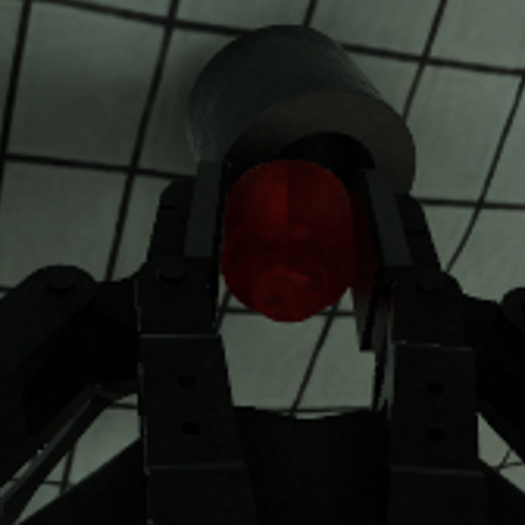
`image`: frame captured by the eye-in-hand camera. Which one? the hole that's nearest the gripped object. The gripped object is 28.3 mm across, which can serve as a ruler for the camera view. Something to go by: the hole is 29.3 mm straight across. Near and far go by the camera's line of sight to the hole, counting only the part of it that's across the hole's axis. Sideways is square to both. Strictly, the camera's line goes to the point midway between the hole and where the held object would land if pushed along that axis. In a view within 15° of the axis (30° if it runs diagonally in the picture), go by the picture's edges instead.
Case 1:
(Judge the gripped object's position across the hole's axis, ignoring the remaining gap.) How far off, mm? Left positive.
8.8 mm

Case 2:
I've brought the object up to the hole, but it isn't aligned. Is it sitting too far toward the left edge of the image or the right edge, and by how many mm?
The left edge, 8.8 mm

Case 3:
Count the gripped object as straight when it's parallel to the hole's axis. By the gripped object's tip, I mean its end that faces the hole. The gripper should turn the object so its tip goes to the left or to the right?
So the tip goes to the left.

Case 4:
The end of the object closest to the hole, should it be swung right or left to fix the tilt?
It should be swung left.

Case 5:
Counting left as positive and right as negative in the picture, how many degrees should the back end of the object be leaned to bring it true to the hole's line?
-14°

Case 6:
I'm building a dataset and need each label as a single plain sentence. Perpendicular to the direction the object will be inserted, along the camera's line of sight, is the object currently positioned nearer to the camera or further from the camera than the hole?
It is positioned nearer to the camera.

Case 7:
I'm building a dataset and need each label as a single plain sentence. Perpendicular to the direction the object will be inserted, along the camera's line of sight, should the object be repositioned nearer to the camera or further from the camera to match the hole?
It should be repositioned further from the camera.

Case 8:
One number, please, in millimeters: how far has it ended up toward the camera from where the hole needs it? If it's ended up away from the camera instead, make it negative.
+5.3 mm
